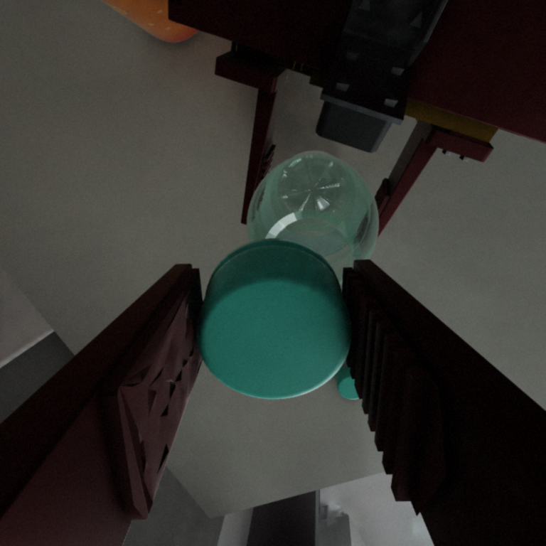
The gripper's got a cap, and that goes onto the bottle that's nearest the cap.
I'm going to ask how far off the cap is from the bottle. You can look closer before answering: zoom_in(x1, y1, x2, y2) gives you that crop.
zoom_in(150, 120, 420, 390)
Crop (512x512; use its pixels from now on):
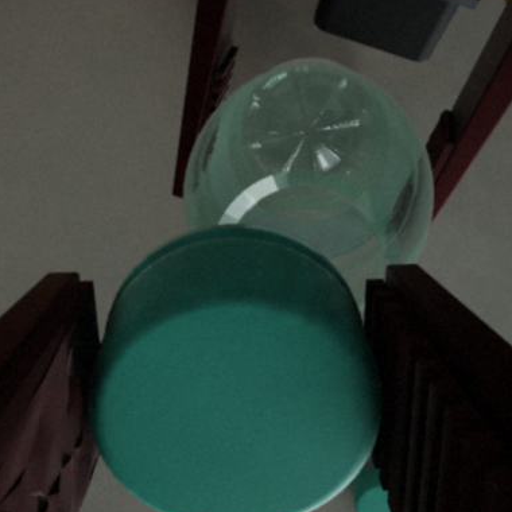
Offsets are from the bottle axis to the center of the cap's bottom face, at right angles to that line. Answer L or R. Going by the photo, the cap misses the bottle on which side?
L
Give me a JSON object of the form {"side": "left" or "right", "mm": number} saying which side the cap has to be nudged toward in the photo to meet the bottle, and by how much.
{"side": "right", "mm": 8.6}
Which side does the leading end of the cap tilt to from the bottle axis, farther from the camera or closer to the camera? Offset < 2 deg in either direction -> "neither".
Closer
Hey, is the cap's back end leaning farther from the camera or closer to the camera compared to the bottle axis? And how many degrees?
Farther, 3 deg
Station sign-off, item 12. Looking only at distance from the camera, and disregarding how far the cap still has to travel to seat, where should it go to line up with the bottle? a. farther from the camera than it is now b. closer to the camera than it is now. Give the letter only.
b
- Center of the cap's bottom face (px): (234, 343)
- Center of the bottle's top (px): (303, 265)
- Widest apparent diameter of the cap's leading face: 253 px
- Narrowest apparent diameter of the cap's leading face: 218 px
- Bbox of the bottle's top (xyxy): [209, 170, 399, 349]
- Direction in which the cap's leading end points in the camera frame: [-0.01, -0.43, 0.90]
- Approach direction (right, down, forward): [0.12, -0.36, 0.93]
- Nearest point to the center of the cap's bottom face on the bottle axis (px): (300, 345)
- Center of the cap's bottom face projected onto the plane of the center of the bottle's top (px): (254, 264)
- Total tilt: 8 deg
